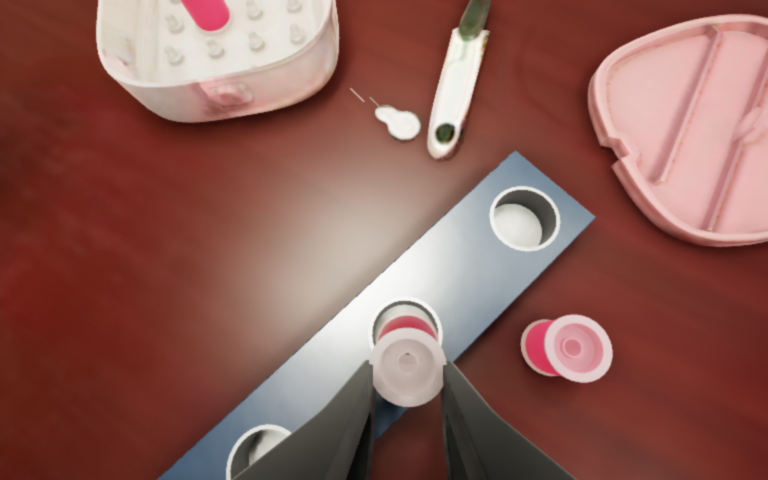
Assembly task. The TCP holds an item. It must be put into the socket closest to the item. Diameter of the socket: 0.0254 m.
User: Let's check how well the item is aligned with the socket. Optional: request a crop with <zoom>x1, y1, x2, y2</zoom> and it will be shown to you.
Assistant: <zoom>320, 270, 460, 410</zoom>
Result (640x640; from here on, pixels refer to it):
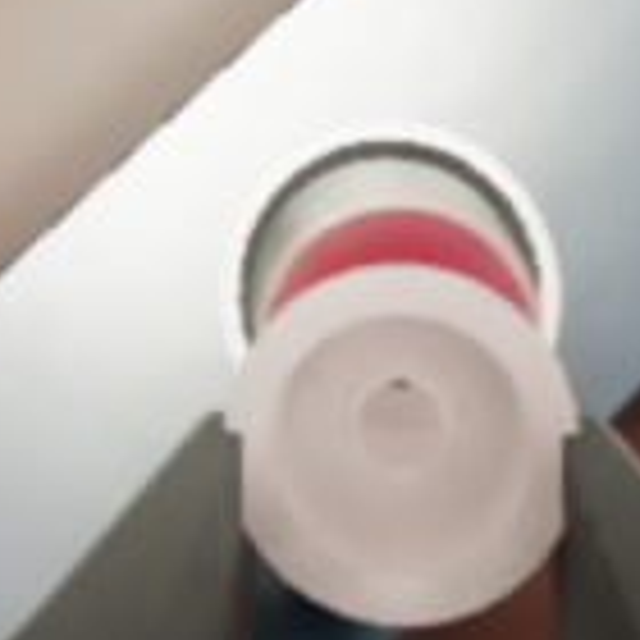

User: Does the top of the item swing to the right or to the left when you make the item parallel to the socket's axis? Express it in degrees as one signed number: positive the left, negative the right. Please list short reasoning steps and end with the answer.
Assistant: Leading end at (399, 328)
20 mm back along its center line: (400, 408)
If it were straight, that would be at (403, 325)
The difference has a component of 4.1 px to the left
At about 14.73 px/mm, that's 4.1 / 14.73 = 0.3 mm
Its top leans asin(0.3 / 20) = 1° that way, so its leading end points to the right
So: -1

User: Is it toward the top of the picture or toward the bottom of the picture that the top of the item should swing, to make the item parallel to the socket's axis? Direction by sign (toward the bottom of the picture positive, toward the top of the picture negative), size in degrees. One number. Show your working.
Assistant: Leading end at (399, 328)
20 mm back along its center line: (400, 408)
If it were straight, that would be at (403, 325)
The difference has a component of 83.0 px toward the bottom of the picture
At about 15.38 px/mm, that's 83.0 / 15.38 = 5.4 mm
Its top leans asin(5.4 / 20) = 16° that way, so its leading end points toward the top of the picture
So: -16

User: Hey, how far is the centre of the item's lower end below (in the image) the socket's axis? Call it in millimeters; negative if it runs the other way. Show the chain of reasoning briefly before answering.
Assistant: Leading end at (399, 328), socket at (389, 291)
Gap along the axis ≈ 5.6 mm
Pushed straight in, it lands at (398, 328)
Its miss has a component of 37.1 px toward the bottom of the picture
Scale that way ≈ 12.41 px/mm
Offset = 37.1 / 12.41 = 3.0 mm
So: +3.0

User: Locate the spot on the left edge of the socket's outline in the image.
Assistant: (237, 291)

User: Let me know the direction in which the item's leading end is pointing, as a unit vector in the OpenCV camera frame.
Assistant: [0.06, 0.01, 1.00]
